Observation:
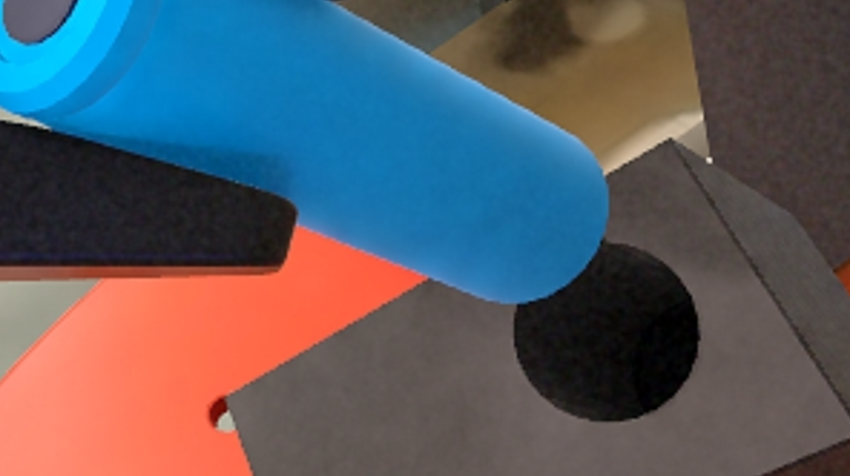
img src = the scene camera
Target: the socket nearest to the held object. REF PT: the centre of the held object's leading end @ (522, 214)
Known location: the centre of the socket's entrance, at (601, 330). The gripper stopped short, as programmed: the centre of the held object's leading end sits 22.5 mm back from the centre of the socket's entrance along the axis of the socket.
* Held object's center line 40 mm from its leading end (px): (161, 45)
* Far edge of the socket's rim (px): (520, 294)

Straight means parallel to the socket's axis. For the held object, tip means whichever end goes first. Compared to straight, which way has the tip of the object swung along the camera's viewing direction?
Toward the camera

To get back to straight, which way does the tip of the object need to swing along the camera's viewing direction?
Away from the camera

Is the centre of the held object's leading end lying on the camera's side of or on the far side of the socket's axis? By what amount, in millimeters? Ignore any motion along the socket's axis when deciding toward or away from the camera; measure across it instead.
Camera's side, 1.1 mm

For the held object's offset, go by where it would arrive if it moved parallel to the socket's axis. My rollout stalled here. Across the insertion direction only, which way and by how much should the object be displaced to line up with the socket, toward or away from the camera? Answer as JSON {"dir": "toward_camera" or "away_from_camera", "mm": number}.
{"dir": "away_from_camera", "mm": 1.1}
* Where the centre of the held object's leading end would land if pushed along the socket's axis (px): (643, 271)
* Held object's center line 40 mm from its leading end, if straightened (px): (197, 63)
